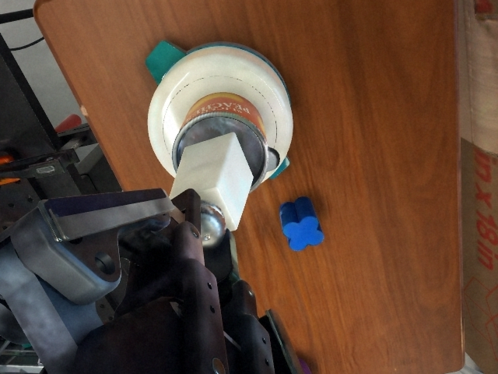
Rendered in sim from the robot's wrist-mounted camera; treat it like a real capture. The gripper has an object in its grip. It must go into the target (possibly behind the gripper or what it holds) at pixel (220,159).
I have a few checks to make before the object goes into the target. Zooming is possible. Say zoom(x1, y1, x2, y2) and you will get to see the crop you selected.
zoom(120, 70, 300, 250)
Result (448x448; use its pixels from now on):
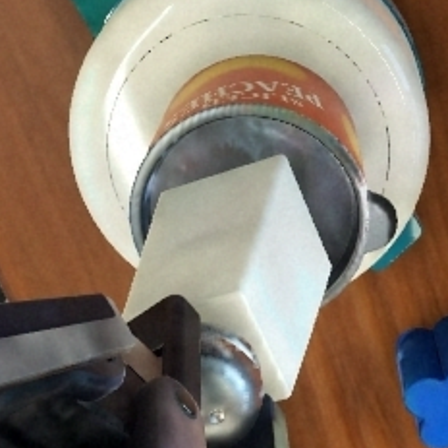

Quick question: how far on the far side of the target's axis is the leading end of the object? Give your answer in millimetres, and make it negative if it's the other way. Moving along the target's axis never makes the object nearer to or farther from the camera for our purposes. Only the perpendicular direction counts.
0

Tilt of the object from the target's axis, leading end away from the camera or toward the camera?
toward

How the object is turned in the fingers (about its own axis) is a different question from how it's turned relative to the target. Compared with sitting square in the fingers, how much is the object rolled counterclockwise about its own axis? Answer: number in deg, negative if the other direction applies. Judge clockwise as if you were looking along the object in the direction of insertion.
-13.7

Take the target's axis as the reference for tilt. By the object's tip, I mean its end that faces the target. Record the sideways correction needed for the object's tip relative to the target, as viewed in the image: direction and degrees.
Left, 4.4°

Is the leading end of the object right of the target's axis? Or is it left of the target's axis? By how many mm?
0 mm

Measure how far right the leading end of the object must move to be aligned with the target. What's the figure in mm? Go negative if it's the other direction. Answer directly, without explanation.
0
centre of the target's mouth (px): (250, 222)
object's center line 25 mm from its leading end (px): (233, 279)
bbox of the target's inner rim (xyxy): [142, 116, 358, 317]
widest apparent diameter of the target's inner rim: 217 px
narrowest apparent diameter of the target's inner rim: 199 px
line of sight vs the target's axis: 23.5 deg
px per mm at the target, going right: 3.8
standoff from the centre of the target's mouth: 5 mm
